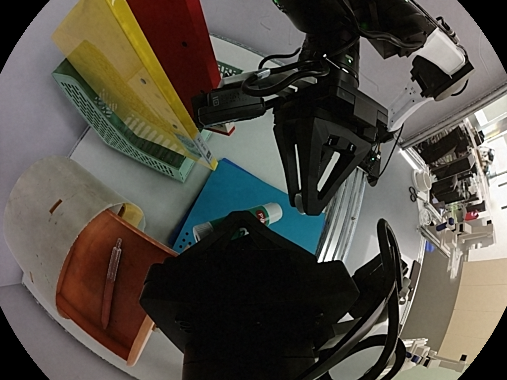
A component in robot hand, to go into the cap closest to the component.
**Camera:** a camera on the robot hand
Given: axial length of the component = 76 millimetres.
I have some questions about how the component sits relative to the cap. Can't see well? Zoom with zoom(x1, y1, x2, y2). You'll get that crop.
zoom(220, 160, 320, 260)
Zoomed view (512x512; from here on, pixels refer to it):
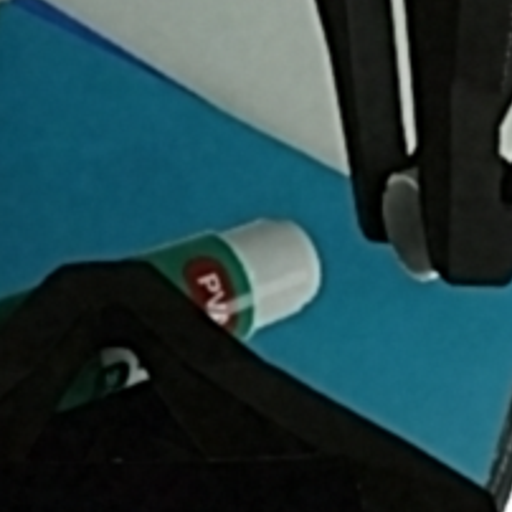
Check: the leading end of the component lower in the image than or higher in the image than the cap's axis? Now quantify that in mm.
0.3 mm lower
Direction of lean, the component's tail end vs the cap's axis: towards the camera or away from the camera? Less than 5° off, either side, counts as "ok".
towards
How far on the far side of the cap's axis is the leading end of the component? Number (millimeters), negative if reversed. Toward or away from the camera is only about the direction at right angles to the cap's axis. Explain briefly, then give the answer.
Leading end at (292, 260), cap at (409, 226)
Gap along the axis ≈ 20.1 mm
Pushed straight in, it lands at (391, 233)
Its miss has a component of 19.0 px away from the camera
Scale that way ≈ 2.44 px/mm
Offset = 19.0 / 2.44 = 7.8 mm
Answer: 7.8
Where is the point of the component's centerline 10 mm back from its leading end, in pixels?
(248, 277)
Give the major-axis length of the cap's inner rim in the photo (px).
99
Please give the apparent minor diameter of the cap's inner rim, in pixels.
44
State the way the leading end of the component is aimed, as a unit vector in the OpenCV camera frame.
[0.83, -0.23, 0.51]
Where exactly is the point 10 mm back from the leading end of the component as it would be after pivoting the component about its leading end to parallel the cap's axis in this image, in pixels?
(240, 274)
